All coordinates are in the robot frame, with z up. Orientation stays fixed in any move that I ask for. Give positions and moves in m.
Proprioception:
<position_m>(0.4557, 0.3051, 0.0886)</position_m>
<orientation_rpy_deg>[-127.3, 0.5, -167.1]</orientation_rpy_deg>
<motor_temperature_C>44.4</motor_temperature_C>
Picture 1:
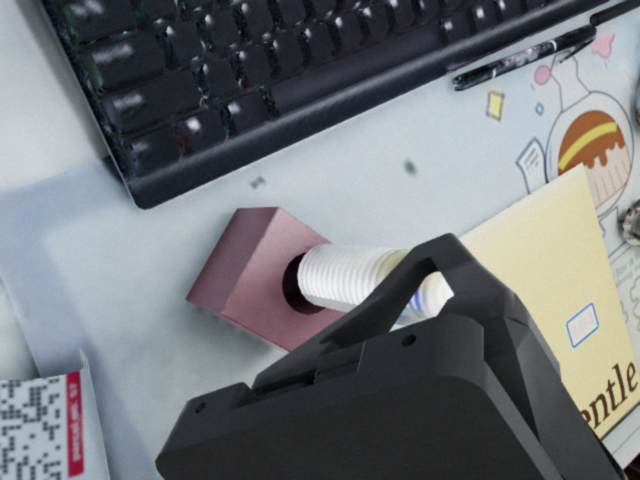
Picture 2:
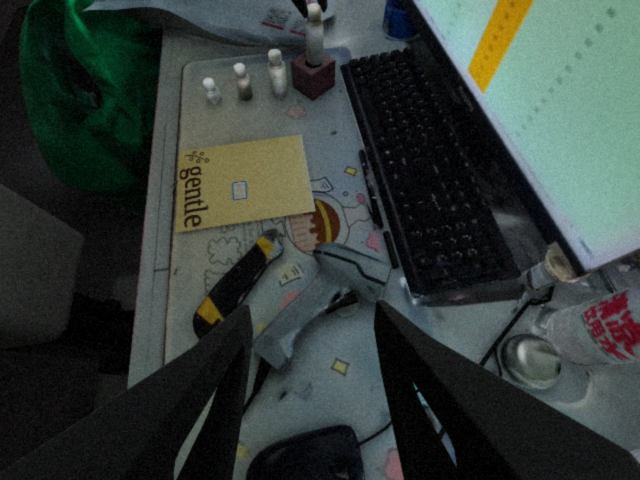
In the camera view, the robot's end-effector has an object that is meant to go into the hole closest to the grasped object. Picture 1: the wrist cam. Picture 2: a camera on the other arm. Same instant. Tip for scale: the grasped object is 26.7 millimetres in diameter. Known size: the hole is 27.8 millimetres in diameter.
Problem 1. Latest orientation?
[-127.3, 0.5, -167.1]
